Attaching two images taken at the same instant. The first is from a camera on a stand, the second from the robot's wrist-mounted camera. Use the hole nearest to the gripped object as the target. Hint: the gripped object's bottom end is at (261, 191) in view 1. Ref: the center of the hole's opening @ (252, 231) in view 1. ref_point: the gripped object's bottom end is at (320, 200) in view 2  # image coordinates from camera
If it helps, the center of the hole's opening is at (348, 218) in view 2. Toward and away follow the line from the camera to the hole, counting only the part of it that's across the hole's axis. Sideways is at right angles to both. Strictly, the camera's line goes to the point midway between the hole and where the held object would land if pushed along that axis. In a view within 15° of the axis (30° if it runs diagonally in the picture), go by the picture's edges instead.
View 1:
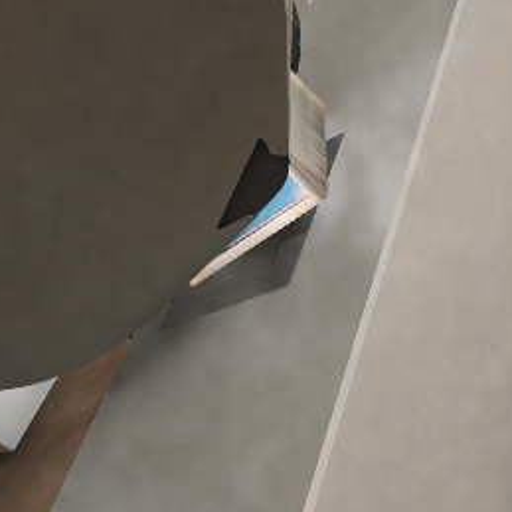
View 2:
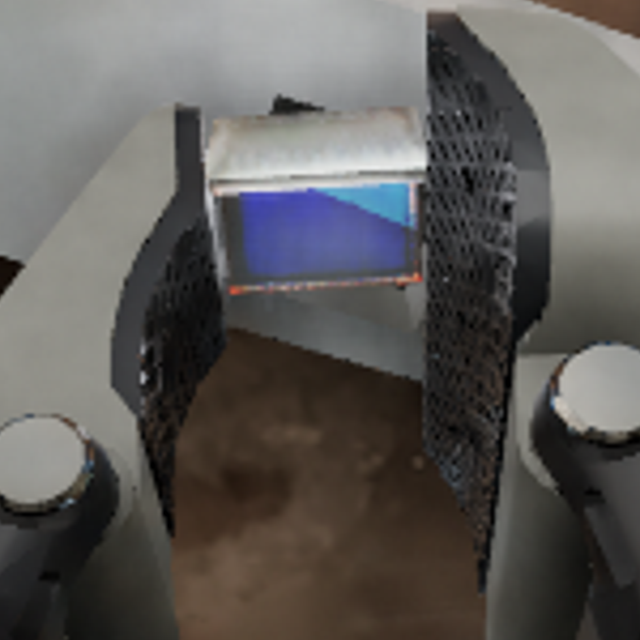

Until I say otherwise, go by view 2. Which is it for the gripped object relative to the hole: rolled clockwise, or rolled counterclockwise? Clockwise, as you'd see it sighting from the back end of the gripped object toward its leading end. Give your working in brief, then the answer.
Across its leading end, its midline runs from (223, 205) to (418, 194)
Matched to the hole, that would run from (227, 170) to (412, 229)
So it's rolled about 22° counterclockwise
=> counterclockwise
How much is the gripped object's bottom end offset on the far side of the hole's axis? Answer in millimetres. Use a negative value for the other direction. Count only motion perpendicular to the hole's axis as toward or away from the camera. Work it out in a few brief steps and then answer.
View 2: leading end at (320, 200), hole at (348, 218)
View 1: leading end at (261, 191), hole at (252, 231)
Let g be the gap along the axis, d the offset away from view 2's camera, and s the offset to the right in view 2
s ≈ -2.8 mm
In view 2 it looks -2.3 mm out along the axis: 0.38 g + 0.93 d + 0.02 s = -2.3
In view 1 it looks 2.4 mm out along the axis: 0.91 g + 0.18 d - 0.37 s = 2.4
Solving: g = 2.1 mm, d = -3.3 mm
=> -3.3
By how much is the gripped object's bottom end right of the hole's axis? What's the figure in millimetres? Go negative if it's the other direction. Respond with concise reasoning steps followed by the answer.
Leading end at (320, 200), hole at (348, 218)
Gap along the axis ≈ 2.1 mm
Pushed straight in, it lands at (320, 192)
Its miss has a component of 25.9 px left
Scale that way ≈ 9.13 px/mm
Offset = 25.9 / 9.13 = 2.8 mm
=> -2.8
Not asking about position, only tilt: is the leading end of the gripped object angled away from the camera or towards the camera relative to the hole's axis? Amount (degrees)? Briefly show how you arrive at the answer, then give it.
If it were straight, the gripped object would be seen about 21° from end-on
It's seen about 19° from end-on
Its back end leans 21 - 19 = 2° towards the camera, so its leading end points away from the camera
=> away, 2°
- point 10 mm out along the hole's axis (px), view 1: (192, 178)
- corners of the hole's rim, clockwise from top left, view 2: (276, 94), (484, 160), (414, 334), (215, 275)
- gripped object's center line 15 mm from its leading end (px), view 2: (321, 249)
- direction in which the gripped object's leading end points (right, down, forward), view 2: [0.04, -0.30, 0.95]
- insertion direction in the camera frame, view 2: [0.03, -0.34, 0.94]
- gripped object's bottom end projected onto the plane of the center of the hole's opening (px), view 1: (273, 202)
